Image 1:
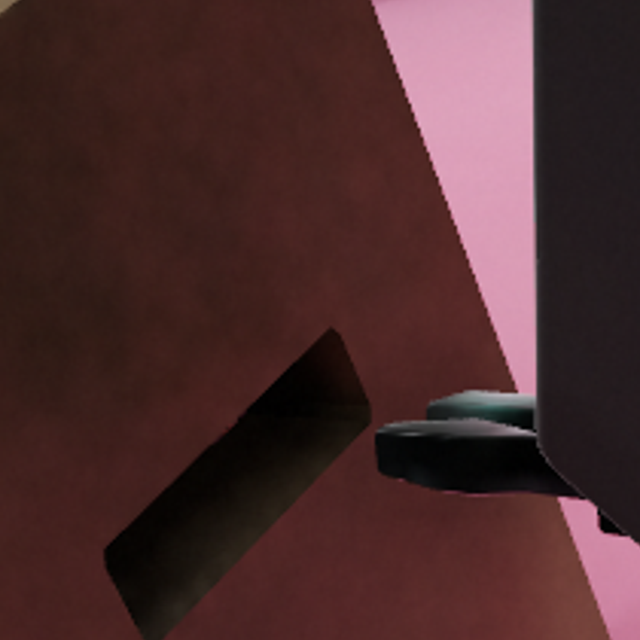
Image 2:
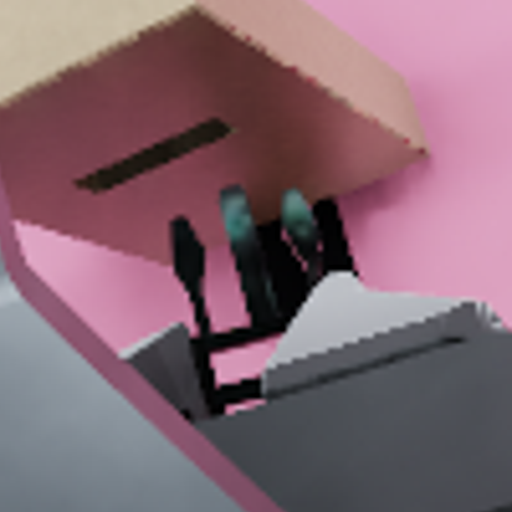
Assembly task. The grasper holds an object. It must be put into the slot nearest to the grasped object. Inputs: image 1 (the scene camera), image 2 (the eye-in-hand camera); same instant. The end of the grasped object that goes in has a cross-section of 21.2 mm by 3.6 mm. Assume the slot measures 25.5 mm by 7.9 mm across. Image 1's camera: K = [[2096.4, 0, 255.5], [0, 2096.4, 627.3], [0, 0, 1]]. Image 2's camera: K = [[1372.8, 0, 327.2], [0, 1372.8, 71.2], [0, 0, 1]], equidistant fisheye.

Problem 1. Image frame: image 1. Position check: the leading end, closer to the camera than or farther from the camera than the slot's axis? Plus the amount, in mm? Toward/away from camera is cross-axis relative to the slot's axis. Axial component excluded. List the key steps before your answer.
Image 1: leading end at x=441, y=420, slot at x=245, y=482
Image 2: leading end at x=230, y=189, slot at x=153, y=157
Let g be the gap along the axis, d the offset away from image 1's camera, and s the offset downward in image 1
s ≈ -5.0 mm
In image 1 it looks 12.3 mm out along the axis: 0.72 g + 0.7 d + 0.02 s = 12.3
In image 2 it looks 9.5 mm across the axis (right is positive): 0.97 d - 0.22 s = 9.5
Solving: g = 8.8 mm, d = 8.7 mm
So: 8.7 mm farther
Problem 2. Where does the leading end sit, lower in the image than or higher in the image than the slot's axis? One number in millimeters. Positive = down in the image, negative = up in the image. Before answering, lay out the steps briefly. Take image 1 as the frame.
Leading end at x=441, y=420, slot at x=245, y=482
Gap along the axis ≈ 8.9 mm
Pushed straight in, it lands at x=339, y=413
Its miss has a component of 75.6 px up in the image
Scale that way ≈ 15.09 px/mm
Offset = 75.6 / 15.09 = 5.0 mm
So: -5.0
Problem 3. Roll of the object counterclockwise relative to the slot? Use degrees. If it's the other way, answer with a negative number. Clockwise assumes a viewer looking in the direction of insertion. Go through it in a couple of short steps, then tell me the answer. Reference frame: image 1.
Across its leading end, its midline runs from x=439, y=394 to x=443, y=446
Matched to the slot, that would run from x=432, y=398 to x=449, y=441
So it's rolled about 24° clockwise
So: -24
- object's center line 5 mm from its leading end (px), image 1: x=502, y=425
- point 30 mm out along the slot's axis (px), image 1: x=632, y=520
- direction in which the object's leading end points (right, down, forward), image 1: [-0.71, -0.13, 0.69]
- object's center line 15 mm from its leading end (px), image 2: x=255, y=287
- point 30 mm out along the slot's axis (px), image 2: x=204, y=349
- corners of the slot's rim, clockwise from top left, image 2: x=69, y=183, x=214, y=117, x=239, y=130, x=98, y=194
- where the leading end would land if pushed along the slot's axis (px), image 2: x=215, y=133
